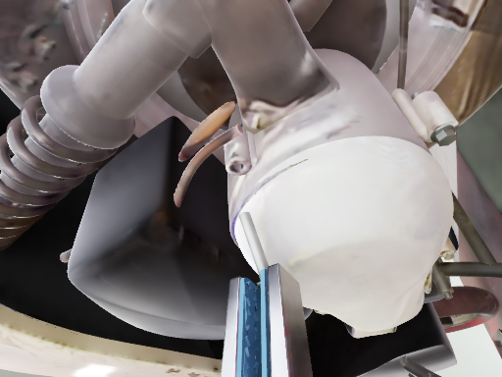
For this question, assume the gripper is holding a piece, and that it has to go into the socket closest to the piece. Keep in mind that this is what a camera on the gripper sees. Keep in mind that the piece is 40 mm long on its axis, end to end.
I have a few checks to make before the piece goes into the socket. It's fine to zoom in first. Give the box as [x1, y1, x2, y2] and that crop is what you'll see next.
[170, 130, 320, 280]
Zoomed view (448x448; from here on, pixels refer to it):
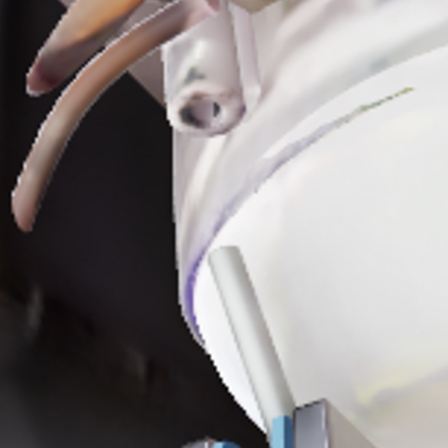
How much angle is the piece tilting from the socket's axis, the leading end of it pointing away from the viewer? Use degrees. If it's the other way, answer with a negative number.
-17
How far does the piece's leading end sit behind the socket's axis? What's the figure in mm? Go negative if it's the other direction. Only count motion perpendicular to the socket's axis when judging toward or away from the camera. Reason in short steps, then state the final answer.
Leading end at (221, 249), socket at (206, 114)
Gap along the axis ≈ 30.1 mm
Pushed straight in, it lands at (210, 116)
Its miss has a component of 2.1 px away from the viewer
Scale that way ≈ 3.47 px/mm
Offset = 2.1 / 3.47 = 0.6 mm
Answer: 0.6
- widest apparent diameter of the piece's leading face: 35 px
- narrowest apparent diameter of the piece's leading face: 9 px
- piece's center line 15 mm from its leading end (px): (251, 333)
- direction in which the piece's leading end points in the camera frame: [-0.33, -0.89, 0.33]
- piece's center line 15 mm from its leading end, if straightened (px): (228, 329)
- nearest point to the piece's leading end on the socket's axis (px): (218, 248)
